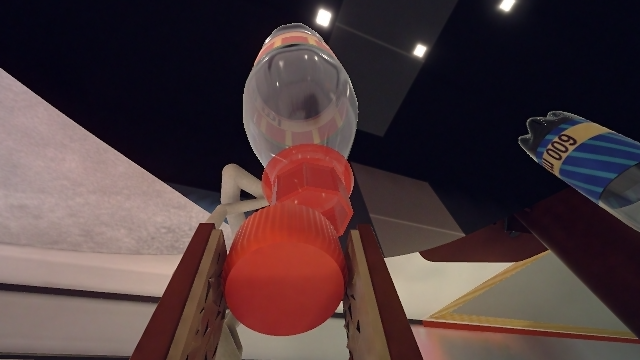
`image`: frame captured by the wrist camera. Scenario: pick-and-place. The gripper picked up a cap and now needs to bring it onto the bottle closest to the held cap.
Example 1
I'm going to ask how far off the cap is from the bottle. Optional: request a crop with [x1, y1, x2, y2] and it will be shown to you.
[180, 120, 380, 320]
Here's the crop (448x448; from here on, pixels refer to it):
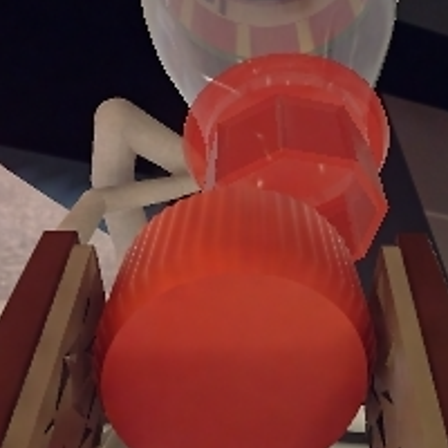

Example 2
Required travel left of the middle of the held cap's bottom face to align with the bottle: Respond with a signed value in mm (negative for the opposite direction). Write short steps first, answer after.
Leading end at (239, 293), bottle at (295, 221)
Gap along the axis ≈ 6.6 mm
Pushed straight on, it lands at (239, 254)
Its miss has a component of 57.1 px left
Scale that way ≈ 7.43 px/mm
Offset = 57.1 / 7.43 = 7.7 mm
Answer: -7.7

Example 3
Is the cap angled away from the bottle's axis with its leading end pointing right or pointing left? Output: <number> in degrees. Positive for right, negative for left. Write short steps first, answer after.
Leading end at (239, 293)
10 mm back along its center line: (238, 346)
If it were straight, that would be at (239, 364)
The difference has a component of 1.0 px right
At about 8.9 px/mm, that's 1.0 / 8.9 = 0.1 mm
Its back end leans asin(0.1 / 10) = 1° that way, so its leading end points left
Answer: -1

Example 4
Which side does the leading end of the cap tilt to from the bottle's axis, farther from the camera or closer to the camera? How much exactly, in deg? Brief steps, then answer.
If it were straight, the cap would be seen about 52° from end-on
It's seen about 35° from end-on
Its back end leans 52 - 35 = 17° closer to the camera, so its leading end points farther from the camera
Answer: 17 deg farther

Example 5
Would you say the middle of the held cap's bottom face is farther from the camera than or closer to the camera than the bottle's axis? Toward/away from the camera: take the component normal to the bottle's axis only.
Farther

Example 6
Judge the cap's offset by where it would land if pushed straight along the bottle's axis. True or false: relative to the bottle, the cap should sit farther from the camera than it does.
False

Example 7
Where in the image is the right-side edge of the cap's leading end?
(356, 284)

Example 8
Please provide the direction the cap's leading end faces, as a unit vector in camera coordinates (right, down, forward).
[-0.11, -0.33, 0.94]
